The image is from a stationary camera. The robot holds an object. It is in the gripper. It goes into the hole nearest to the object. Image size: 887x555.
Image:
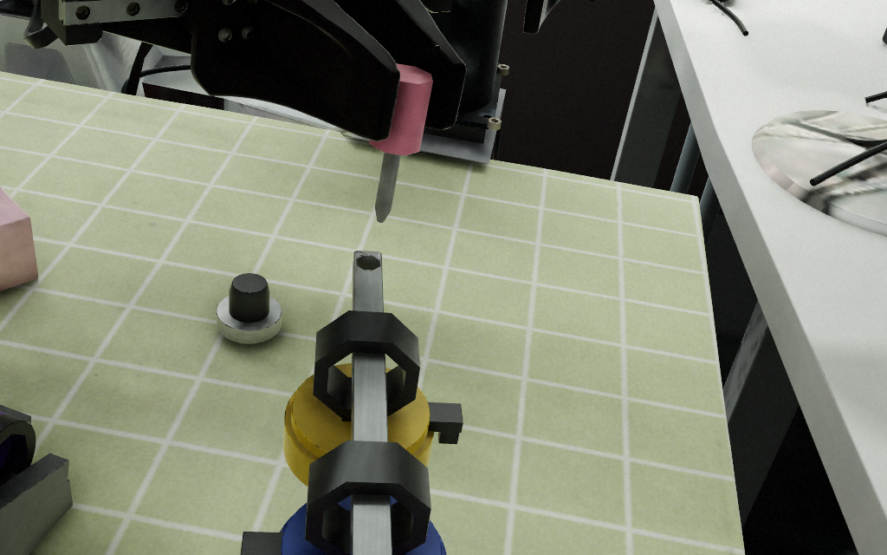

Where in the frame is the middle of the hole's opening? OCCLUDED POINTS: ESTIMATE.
(368, 262)
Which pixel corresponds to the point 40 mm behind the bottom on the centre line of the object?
(401, 99)
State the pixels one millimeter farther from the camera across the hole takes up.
1.8
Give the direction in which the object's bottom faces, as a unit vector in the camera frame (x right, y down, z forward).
[-0.19, 0.85, 0.49]
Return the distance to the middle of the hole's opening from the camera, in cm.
31.2 cm
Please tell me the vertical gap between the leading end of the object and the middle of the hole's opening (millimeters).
15.8 mm
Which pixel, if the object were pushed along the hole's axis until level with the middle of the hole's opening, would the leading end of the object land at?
(376, 263)
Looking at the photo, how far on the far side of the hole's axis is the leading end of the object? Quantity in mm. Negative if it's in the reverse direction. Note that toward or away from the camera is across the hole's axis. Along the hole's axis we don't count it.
0.0
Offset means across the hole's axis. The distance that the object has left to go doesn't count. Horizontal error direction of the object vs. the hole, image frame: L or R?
R
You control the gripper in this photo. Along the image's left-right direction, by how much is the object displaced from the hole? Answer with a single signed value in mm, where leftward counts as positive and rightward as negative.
-2.5 mm
